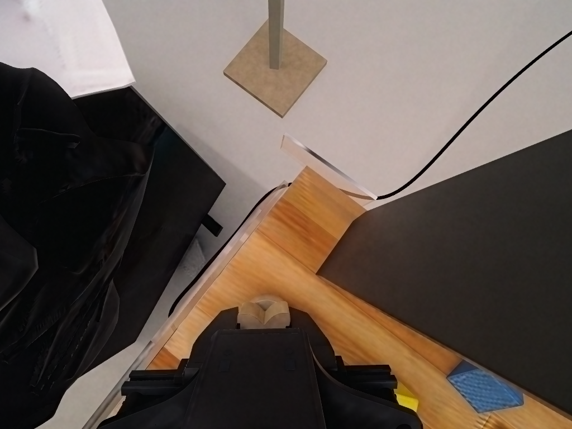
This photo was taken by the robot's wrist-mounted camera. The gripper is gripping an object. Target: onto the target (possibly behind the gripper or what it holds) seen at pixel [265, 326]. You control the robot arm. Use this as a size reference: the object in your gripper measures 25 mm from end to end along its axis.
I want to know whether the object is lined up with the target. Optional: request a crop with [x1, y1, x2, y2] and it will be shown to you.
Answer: [200, 270, 330, 400]
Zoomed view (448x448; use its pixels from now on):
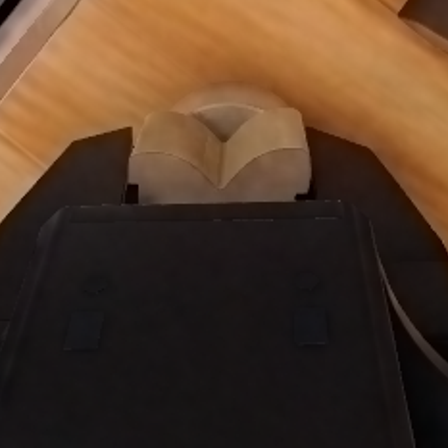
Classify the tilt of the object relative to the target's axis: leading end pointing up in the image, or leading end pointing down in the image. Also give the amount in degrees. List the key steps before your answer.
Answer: Leading end at (224, 189)
10 mm back along its center line: (223, 208)
If it were straight, that would be at (223, 204)
The difference has a component of 4.6 px down in the image
At about 7.14 px/mm, that's 4.6 / 7.14 = 0.6 mm
Its rear end leans asin(0.6 / 10) = 3° that way, so its leading end points up in the image
Answer: Up, 3°
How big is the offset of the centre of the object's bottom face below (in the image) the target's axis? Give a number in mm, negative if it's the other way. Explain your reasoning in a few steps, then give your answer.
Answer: Leading end at (224, 189), target at (226, 196)
Gap along the axis ≈ 3.7 mm
Pushed straight on, it lands at (225, 184)
Its miss has a component of 12.3 px up in the image
Scale that way ≈ 6.58 px/mm
Offset = 12.3 / 6.58 = 1.9 mm
Answer: -1.9
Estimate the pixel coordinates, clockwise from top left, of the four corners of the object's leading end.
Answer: (145, 111), (301, 106), (304, 267), (146, 273)
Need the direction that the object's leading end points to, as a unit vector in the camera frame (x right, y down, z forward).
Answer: [-0.04, 0.06, 1.00]
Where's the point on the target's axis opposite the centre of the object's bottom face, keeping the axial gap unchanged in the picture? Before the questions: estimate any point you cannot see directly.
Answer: (226, 201)
